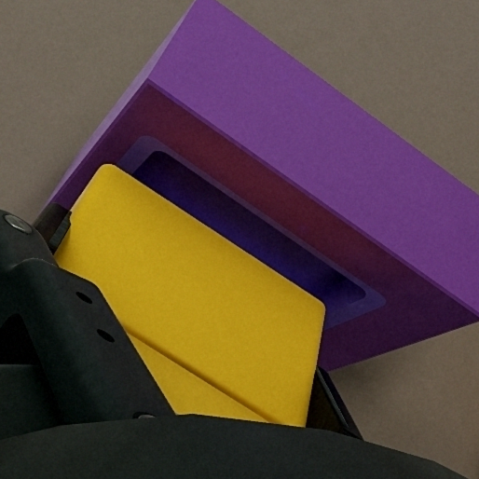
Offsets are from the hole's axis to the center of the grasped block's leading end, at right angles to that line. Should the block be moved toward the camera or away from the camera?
away from the camera
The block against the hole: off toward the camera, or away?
toward the camera
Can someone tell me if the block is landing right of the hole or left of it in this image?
It's landing left of it.
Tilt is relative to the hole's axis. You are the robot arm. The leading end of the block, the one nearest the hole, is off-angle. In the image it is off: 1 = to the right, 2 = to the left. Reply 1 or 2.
2
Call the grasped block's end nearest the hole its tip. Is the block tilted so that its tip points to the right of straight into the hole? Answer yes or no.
no
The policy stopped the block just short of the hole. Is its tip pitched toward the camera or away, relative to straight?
Its tip is pitched away from the camera.
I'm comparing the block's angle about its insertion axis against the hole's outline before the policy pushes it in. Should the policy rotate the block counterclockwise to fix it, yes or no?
No.
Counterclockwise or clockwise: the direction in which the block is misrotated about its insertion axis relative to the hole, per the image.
counterclockwise
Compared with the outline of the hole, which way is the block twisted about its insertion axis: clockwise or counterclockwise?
It's twisted counterclockwise.
